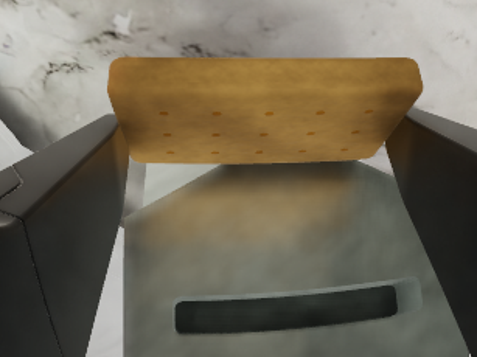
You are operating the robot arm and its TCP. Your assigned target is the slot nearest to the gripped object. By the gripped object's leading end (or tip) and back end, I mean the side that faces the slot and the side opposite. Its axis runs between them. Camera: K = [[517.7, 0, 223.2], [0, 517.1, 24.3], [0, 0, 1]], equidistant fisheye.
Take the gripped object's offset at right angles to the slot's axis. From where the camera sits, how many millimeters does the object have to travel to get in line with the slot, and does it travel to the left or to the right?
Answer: 11 mm, to the right
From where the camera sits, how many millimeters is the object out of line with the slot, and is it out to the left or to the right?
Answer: 11 mm, to the left
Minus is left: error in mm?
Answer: -11 mm
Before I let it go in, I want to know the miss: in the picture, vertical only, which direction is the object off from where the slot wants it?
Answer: Up
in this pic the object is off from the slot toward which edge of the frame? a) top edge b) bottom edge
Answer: a
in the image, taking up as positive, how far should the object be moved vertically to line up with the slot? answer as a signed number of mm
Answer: -37 mm
